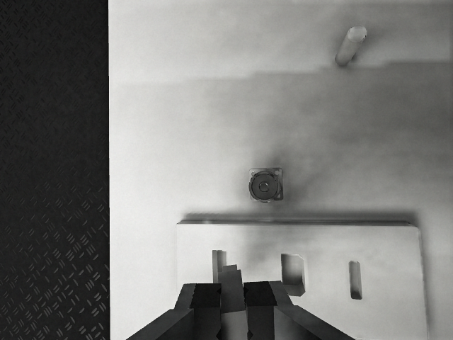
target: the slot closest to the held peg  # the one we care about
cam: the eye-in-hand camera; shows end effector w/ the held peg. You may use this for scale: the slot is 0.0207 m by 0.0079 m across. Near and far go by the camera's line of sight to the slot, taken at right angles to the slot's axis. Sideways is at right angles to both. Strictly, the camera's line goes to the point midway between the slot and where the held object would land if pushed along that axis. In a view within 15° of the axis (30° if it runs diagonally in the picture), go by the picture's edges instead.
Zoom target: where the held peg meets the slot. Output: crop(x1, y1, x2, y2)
crop(150, 220, 270, 340)
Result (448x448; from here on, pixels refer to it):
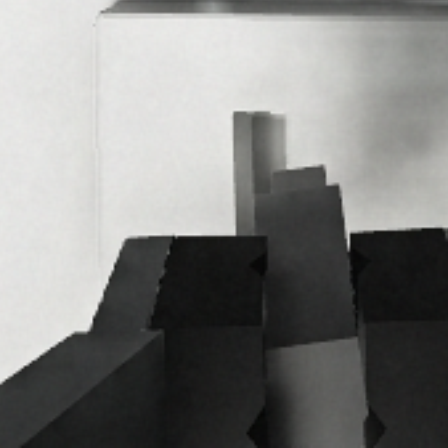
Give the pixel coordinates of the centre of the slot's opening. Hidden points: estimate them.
[261, 186]
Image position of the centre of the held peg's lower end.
[308, 243]
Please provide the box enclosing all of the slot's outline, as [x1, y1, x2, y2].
[232, 111, 290, 264]
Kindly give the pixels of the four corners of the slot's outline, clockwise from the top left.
[232, 111], [285, 113], [290, 264], [236, 259]
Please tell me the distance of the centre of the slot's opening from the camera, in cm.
12.1 cm
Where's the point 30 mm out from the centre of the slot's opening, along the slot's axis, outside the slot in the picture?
[188, 311]
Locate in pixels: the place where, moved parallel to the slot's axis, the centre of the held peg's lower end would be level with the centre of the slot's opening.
[327, 192]
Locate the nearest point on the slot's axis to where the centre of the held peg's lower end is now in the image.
[232, 235]
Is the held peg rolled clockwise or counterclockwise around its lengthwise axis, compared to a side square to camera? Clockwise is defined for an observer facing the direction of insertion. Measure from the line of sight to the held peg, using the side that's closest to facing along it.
Counterclockwise
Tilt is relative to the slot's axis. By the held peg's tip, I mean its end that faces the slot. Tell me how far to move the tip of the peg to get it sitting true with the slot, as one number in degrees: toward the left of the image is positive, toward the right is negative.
-11.5°
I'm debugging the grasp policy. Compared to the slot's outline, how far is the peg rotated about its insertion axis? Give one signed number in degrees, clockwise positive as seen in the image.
-5.7°
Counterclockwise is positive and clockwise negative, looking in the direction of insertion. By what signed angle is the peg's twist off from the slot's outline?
+5.7°
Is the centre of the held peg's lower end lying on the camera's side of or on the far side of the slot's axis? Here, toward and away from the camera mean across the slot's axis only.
Camera's side
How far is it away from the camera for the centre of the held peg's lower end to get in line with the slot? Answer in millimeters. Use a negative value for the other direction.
4.2
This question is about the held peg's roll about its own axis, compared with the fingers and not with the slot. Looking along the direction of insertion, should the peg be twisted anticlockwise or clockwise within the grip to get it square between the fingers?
clockwise
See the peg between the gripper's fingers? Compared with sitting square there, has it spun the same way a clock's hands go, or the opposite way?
It has spun the opposite way to a clock's hands, by 6.0°.
